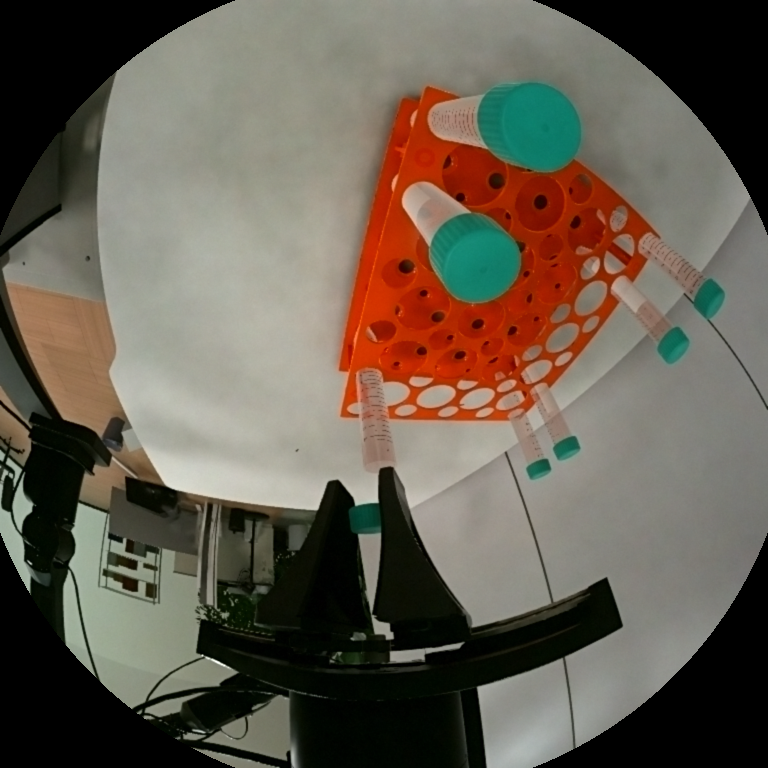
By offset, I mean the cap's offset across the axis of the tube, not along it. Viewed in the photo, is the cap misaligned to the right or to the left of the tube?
Left

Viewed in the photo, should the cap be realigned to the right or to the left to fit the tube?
Right

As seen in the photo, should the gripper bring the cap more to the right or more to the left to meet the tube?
It should bring it more to the right.
